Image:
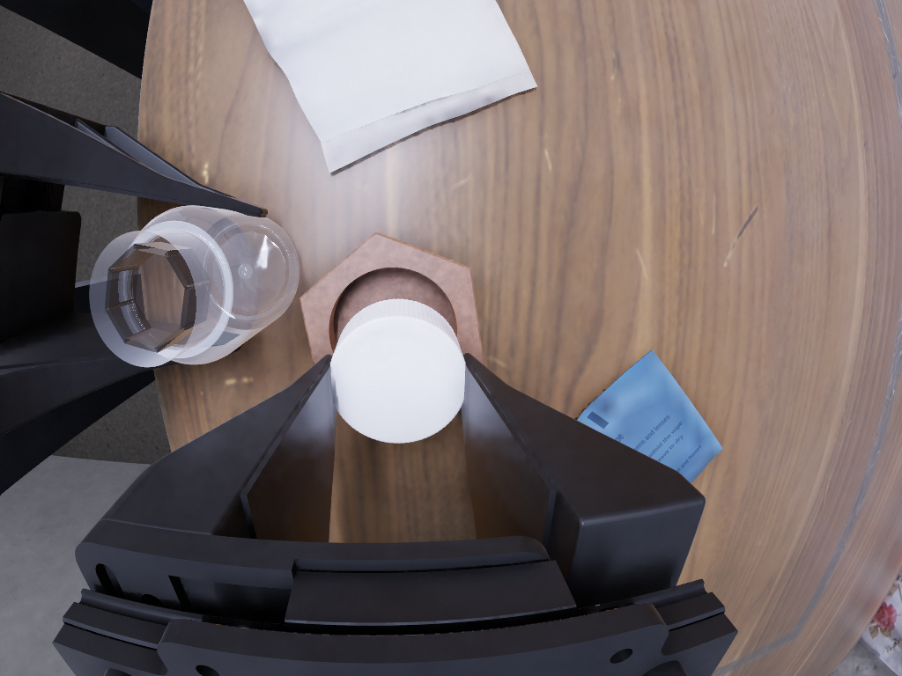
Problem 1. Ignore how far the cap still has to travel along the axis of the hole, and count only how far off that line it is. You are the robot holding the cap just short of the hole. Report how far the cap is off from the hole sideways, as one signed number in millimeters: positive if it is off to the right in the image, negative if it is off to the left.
+1.6 mm

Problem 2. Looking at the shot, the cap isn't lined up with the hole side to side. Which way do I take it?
Left

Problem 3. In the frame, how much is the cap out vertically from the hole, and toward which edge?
4.7 mm, toward the bottom edge

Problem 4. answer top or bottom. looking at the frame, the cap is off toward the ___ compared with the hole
bottom

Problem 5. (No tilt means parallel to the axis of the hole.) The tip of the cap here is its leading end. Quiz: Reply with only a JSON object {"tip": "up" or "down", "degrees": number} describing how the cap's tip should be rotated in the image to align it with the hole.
{"tip": "down", "degrees": 6}

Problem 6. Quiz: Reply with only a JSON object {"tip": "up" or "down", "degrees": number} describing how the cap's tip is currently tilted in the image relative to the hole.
{"tip": "up", "degrees": 6}

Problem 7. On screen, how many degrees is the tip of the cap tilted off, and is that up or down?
6°, up
